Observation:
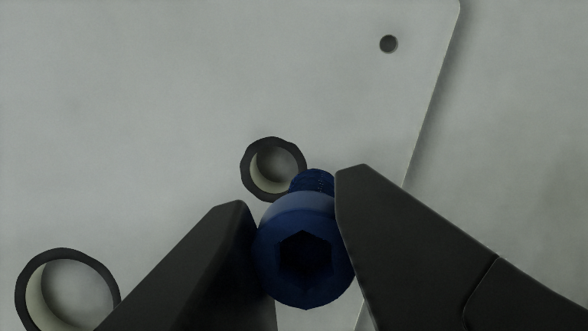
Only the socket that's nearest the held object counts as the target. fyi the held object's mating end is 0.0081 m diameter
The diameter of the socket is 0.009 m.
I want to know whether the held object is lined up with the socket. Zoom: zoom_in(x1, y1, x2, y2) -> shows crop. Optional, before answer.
zoom_in(210, 71, 470, 331)
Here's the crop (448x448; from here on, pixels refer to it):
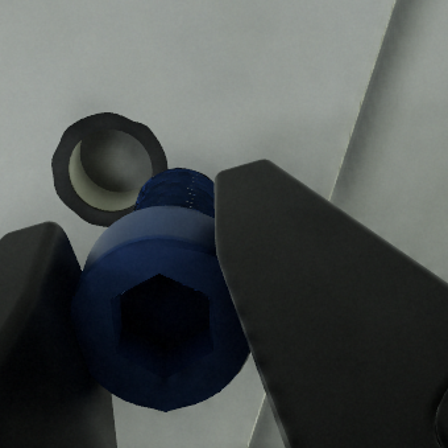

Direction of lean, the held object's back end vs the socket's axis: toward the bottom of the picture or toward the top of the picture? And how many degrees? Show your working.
Leading end at [180, 210]
20 mm back along its center line: [168, 285]
If it were straight, that would be at [165, 275]
The difference has a component of 10.6 px toward the bottom of the picture
At about 12.97 px/mm, that's 10.6 / 12.97 = 0.8 mm
Its back end leans asin(0.8 / 20) = 2° that way, so its leading end points toward the top of the picture
Answer: down, 2°

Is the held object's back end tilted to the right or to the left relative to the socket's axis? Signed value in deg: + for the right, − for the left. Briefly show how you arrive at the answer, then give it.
Leading end at [180, 210]
20 mm back along its center line: [168, 285]
If it were straight, that would be at [165, 275]
The difference has a component of 2.6 px to the right
At about 13.45 px/mm, that's 2.6 / 13.45 = 0.2 mm
Its back end leans asin(0.2 / 20) = 1° that way, so its leading end points to the left
Answer: 1

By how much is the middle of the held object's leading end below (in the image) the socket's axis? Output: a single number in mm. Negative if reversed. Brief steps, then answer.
Leading end at [180, 210], socket at [110, 171]
Gap along the axis ≈ 20.9 mm
Pushed straight in, it lands at [190, 162]
Its miss has a component of 9.8 px toward the top of the picture
Scale that way ≈ 9.14 px/mm
Offset = 9.8 / 9.14 = 1.1 mm
Answer: -1.1
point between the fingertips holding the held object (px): [153, 260]
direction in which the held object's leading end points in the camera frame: [0.07, -0.24, 0.97]
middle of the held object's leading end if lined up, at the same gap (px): [84, 219]
